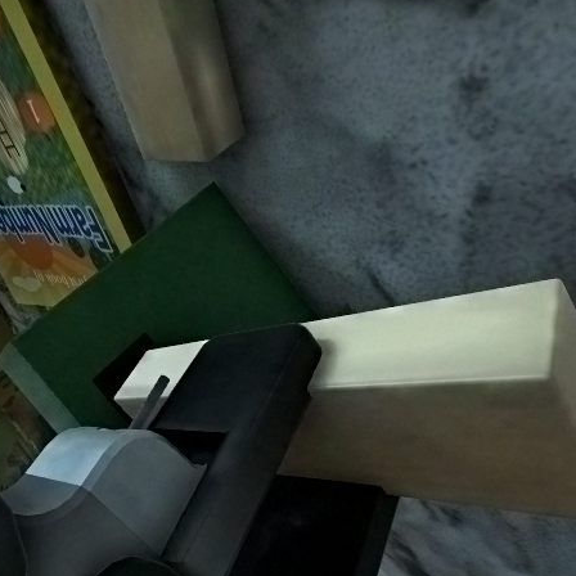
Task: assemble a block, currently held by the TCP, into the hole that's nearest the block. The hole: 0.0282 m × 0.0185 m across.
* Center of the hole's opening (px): (155, 398)
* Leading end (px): (163, 409)
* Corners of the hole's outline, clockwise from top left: (91, 380), (145, 331), (214, 415), (165, 468)
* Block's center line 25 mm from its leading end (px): (245, 407)
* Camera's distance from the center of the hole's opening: 12.3 cm
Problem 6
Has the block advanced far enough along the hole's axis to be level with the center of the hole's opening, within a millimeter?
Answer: No
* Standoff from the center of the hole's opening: 8.8 mm
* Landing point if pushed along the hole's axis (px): (149, 409)
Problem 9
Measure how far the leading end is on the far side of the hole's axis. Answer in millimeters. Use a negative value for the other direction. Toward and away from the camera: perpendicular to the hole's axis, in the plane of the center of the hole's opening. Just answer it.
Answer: -1.6
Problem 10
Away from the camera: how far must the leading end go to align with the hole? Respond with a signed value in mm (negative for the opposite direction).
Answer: 1.6
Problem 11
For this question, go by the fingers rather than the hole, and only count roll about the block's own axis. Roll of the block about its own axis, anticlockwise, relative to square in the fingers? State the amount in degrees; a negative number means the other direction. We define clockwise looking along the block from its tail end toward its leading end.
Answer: 1
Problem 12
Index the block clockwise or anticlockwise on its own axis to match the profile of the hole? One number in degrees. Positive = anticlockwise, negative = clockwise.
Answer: -8
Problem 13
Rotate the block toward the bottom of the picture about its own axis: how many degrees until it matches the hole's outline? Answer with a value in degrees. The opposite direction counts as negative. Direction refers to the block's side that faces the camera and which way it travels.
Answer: -8
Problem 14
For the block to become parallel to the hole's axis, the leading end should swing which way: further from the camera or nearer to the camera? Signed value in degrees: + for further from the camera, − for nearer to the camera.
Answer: 15
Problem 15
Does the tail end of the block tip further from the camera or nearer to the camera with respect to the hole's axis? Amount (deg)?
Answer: Further, 15 degrees
